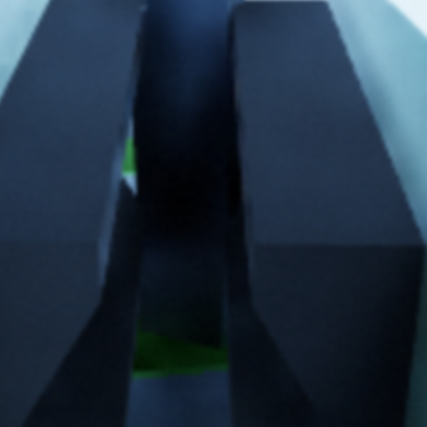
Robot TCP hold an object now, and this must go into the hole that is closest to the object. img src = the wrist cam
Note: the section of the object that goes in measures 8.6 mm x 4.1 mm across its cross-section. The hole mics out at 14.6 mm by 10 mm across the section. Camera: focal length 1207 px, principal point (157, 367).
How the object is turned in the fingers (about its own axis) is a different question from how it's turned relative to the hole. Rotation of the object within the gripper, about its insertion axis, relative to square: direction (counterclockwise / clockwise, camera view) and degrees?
clockwise, 26°
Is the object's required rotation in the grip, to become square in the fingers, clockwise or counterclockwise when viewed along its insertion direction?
Counterclockwise
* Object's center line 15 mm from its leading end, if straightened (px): (191, 178)
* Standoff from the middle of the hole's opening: 0.7 mm
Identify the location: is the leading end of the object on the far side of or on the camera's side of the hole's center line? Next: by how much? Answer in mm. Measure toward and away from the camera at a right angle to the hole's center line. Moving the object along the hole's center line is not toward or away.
0.4 mm to the camera's side
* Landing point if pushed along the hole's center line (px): (190, 339)
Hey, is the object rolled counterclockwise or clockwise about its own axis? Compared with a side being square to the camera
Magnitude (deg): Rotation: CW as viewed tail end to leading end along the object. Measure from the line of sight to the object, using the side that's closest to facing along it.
27° clockwise
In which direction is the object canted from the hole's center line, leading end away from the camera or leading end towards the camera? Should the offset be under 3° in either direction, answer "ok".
Towards
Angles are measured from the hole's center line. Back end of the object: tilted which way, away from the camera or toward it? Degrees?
Away from the camera, 5°
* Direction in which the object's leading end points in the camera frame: [0.00, 0.89, 0.46]
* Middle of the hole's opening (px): (196, 336)
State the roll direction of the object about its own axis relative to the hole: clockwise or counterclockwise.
Clockwise
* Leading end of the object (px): (190, 332)
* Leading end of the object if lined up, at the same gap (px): (196, 330)
